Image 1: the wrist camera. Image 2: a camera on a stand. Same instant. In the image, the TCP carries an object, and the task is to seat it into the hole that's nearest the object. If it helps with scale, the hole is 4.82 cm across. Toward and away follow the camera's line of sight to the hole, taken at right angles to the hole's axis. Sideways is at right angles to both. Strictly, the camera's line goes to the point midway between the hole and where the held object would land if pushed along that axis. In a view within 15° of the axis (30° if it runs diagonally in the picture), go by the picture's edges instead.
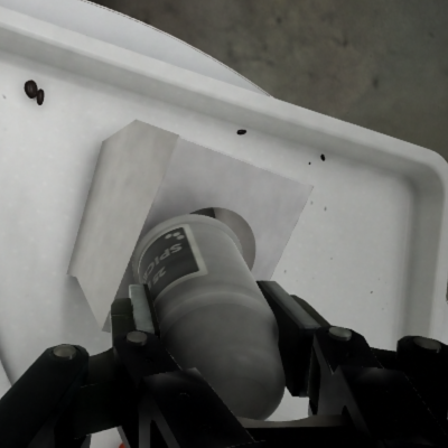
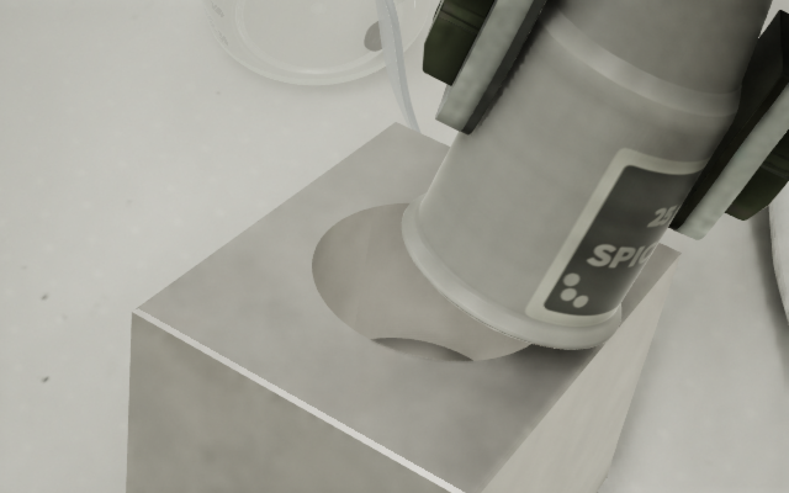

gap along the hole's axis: 8 mm

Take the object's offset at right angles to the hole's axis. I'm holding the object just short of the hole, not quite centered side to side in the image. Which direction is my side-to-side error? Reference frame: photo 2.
Rightward.
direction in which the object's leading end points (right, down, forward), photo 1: [-0.02, -0.40, 0.91]
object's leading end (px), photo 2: (507, 274)
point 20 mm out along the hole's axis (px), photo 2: (454, 191)

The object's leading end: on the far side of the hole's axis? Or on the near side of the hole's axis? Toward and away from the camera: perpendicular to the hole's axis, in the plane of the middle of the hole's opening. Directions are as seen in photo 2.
near side

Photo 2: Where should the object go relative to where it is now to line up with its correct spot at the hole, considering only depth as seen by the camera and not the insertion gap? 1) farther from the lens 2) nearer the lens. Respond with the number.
1
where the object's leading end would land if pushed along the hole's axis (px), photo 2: (500, 305)
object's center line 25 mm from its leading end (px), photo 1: (199, 297)
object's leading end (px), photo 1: (186, 261)
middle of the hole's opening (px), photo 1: (206, 260)

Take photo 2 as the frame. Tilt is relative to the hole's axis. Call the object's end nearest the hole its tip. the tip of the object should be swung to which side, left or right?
right

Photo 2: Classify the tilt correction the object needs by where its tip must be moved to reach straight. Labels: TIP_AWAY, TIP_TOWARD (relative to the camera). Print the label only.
TIP_AWAY

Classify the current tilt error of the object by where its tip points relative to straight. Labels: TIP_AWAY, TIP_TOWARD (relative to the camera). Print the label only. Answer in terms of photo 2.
TIP_TOWARD
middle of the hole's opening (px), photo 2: (436, 276)
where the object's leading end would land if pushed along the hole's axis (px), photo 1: (179, 254)

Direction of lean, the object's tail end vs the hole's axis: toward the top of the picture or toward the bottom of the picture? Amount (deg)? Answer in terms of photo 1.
14.3 deg down

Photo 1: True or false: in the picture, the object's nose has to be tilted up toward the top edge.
False

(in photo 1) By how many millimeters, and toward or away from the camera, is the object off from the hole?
12 mm toward the camera.
